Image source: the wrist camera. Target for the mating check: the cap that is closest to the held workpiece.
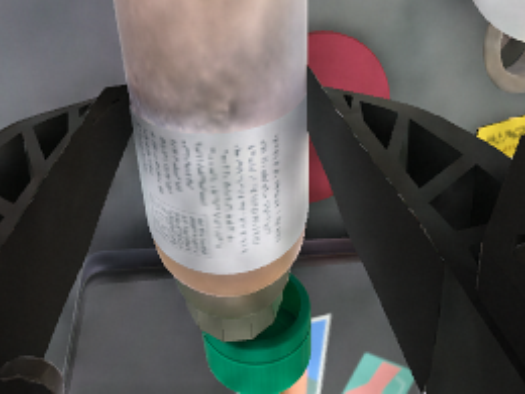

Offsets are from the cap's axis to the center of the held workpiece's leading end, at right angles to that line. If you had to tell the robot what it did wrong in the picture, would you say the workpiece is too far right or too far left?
I'd say it's too far left.

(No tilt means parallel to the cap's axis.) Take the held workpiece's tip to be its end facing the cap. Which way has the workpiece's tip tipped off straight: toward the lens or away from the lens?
Away from the lens, by 14°.

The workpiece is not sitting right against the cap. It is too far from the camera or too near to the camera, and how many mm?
Too near to the camera, by 2.5 mm.

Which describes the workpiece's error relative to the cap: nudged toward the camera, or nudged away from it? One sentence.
It's nudged toward the camera.

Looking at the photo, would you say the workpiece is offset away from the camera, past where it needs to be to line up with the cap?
No
